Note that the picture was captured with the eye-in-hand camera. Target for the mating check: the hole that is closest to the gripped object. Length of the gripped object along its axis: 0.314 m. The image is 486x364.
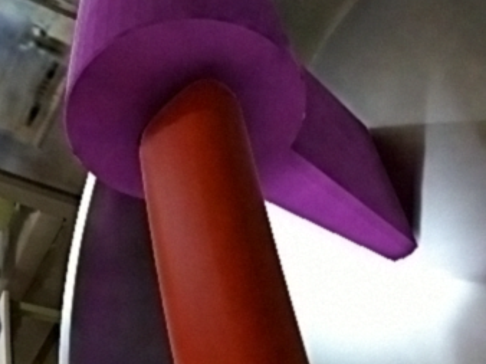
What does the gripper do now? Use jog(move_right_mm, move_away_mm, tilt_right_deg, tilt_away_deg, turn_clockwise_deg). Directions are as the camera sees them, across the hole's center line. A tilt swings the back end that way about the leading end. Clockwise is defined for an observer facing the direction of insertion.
jog(0.1, 4.7, -2, -2, 0)
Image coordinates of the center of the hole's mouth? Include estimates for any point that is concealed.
(186, 123)
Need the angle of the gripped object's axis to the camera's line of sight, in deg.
42
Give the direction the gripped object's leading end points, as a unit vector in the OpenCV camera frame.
[-0.30, -0.79, 0.54]
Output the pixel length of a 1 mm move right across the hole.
6.3
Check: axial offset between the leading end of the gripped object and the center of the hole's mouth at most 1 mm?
yes
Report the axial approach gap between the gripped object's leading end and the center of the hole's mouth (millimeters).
0.6
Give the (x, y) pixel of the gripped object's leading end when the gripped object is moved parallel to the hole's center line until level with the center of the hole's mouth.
(183, 100)
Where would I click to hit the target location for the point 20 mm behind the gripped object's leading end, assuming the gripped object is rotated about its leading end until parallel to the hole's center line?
(197, 205)
